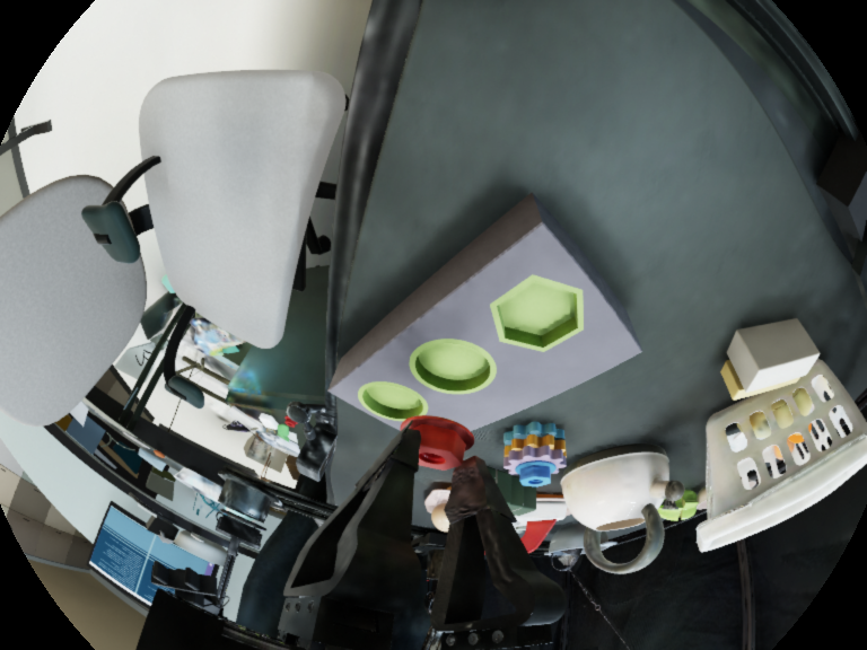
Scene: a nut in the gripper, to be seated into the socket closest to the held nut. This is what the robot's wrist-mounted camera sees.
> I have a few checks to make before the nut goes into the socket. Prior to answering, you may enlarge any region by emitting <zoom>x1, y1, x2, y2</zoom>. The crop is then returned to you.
<zoom>350, 300, 540, 490</zoom>
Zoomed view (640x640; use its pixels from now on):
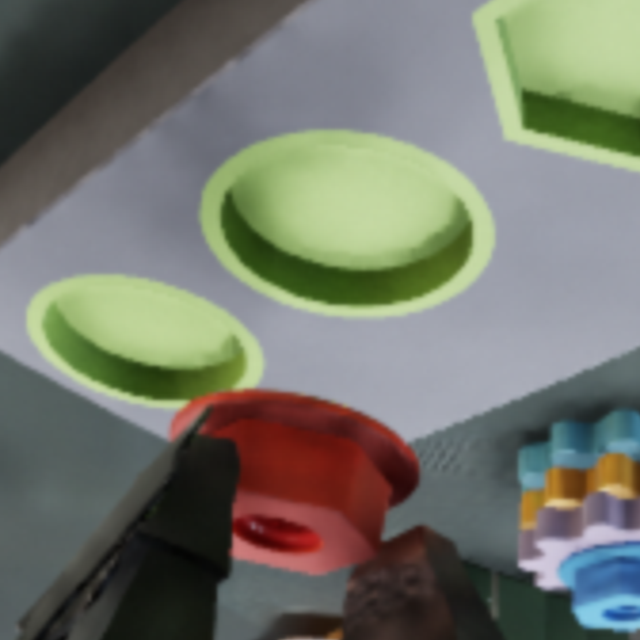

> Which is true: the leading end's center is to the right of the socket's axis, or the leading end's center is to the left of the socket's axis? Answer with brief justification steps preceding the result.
Leading end at (295,450), socket at (345,233)
Gap along the axis ≈ 34.1 mm
Pushed straight in, it lands at (324,256)
Its miss has a component of 18.4 px to the left
Scale that way ≈ 6.55 px/mm
Offset = 18.4 / 6.55 = 2.8 mm
Answer: Left

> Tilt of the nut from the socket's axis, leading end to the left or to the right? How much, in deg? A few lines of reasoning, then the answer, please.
Leading end at (295,450)
10 mm back along its center line: (280,515)
If it were straight, that would be at (285,516)
The difference has a component of 4.5 px to the left
At about 7.6 px/mm, that's 4.5 / 7.6 = 0.6 mm
Its back end leans asin(0.6 / 10) = 3° that way, so its leading end points to the right
Answer: Right, 3 degrees

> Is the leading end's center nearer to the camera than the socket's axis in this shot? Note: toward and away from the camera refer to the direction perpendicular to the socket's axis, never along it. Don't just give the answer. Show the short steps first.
Leading end at (295,450), socket at (345,233)
Gap along the axis ≈ 34.1 mm
Pushed straight in, it lands at (324,256)
Its miss has a component of 25.1 px further from the camera
Scale that way ≈ 4.0 px/mm
Offset = 25.1 / 4.0 = 6.3 mm
Answer: No

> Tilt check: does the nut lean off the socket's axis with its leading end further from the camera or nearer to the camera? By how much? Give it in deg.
Nearer, 1 degree

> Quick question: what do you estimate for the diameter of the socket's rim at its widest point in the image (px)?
255 px

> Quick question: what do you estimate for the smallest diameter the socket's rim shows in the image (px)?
158 px

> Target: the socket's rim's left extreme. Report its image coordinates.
(220,216)

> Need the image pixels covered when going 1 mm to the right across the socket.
6.6

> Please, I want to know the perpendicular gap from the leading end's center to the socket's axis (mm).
6.9 mm

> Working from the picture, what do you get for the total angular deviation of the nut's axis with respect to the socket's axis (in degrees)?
3 degrees
